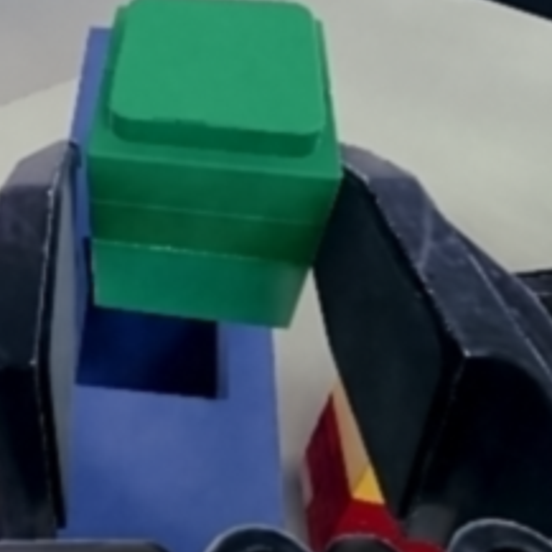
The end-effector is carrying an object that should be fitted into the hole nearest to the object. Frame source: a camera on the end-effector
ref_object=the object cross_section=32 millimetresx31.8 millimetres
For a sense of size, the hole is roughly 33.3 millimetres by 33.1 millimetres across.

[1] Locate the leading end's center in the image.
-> x=196, y=236

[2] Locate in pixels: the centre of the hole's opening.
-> x=149, y=311

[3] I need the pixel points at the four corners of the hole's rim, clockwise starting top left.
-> x=82, y=236, x=227, y=248, x=229, y=400, x=60, y=383

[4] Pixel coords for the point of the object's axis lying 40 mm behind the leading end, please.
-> x=215, y=70

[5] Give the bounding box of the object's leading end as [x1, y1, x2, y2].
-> [94, 160, 291, 331]

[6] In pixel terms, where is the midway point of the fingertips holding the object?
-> x=196, y=143

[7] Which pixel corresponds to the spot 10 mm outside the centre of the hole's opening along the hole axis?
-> x=149, y=290

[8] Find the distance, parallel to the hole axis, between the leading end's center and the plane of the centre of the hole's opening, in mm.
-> 30.6 mm

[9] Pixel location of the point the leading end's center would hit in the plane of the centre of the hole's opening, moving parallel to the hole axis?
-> x=187, y=308

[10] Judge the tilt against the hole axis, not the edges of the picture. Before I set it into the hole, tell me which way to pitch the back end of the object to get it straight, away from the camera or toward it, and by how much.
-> Toward the camera by 4°

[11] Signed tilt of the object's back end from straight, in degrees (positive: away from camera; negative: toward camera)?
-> +4°

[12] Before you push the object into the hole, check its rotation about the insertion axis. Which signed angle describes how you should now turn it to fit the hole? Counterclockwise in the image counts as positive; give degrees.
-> +2°

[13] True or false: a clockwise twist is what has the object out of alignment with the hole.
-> True

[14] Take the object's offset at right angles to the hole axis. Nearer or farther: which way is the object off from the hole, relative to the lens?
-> Farther

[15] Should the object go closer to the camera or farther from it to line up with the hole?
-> Closer

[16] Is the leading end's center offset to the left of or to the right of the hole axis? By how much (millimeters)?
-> Right, 8.0 mm

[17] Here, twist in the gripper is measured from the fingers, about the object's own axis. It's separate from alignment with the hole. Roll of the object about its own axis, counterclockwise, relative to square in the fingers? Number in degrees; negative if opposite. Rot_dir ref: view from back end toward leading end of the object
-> -9
